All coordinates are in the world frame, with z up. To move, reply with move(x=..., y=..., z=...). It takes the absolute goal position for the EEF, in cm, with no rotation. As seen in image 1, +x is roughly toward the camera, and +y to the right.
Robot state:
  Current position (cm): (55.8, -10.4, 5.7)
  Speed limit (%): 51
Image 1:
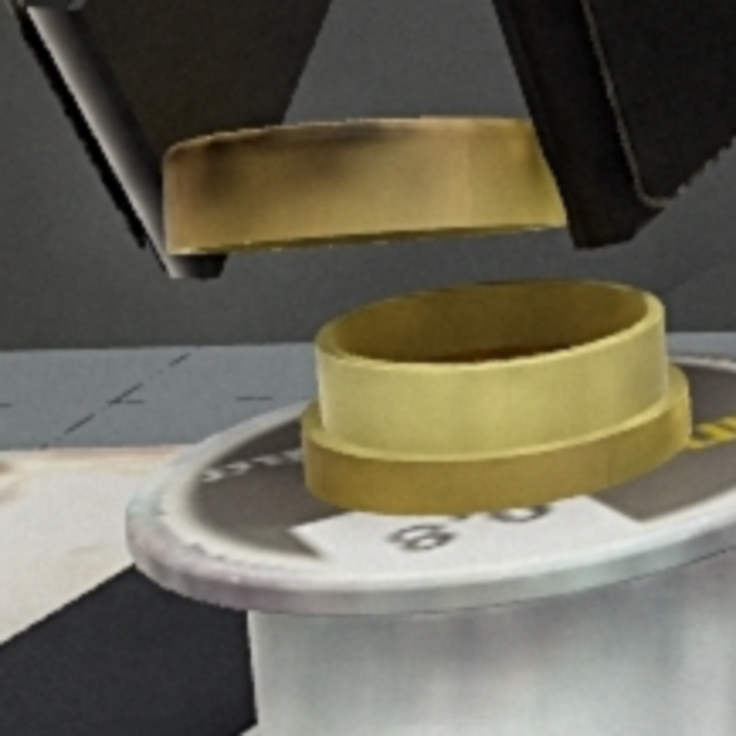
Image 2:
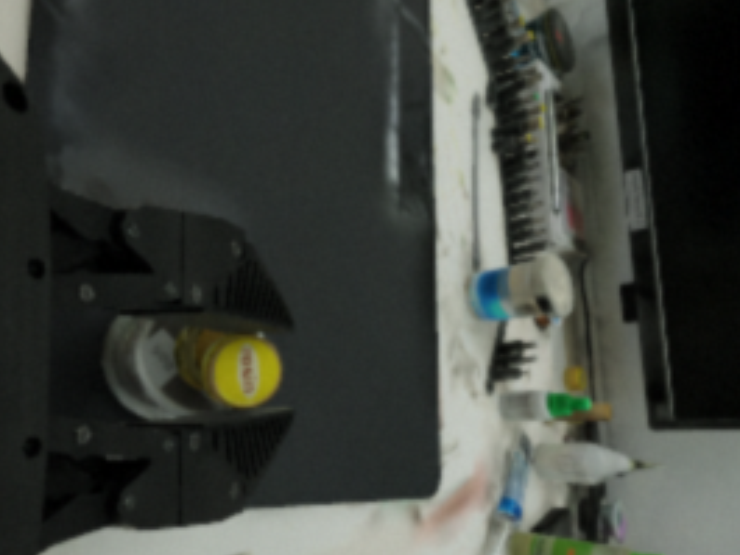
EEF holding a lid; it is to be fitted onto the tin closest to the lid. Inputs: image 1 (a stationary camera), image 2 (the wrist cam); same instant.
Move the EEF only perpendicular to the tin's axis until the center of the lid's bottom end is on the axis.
move(x=55.8, y=-9.6, z=5.7)

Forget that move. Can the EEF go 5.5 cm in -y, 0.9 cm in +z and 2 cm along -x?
move(x=53.8, y=-15.9, z=6.6)
